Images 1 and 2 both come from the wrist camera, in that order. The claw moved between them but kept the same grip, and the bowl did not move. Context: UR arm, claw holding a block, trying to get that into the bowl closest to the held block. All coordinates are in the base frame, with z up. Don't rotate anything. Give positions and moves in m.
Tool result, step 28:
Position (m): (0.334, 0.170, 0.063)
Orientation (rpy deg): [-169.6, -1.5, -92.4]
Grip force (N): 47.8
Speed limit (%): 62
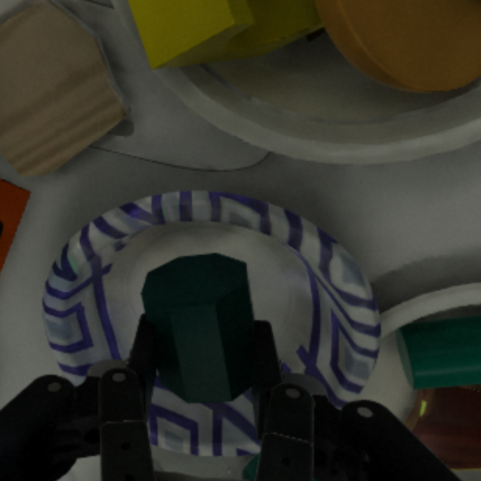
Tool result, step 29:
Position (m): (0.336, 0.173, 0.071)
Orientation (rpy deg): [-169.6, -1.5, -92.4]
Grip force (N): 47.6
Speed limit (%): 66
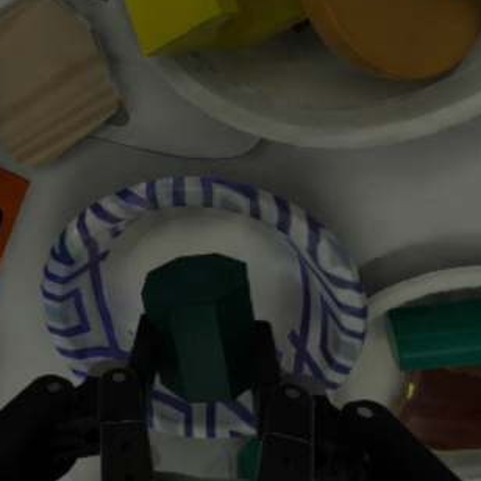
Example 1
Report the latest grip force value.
47.6 N

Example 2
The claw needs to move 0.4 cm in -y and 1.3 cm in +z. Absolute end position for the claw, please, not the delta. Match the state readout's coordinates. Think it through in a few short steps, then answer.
Now at (0.336, 0.173, 0.071)
Move by (0.000, -0.004, 0.013)
x: 0.336 + 0.000 = 0.336
y: 0.173 - 0.004 = 0.169
z: 0.071 + 0.013 = 0.084
So: (0.336, 0.169, 0.084)

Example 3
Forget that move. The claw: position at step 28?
(0.334, 0.170, 0.063)
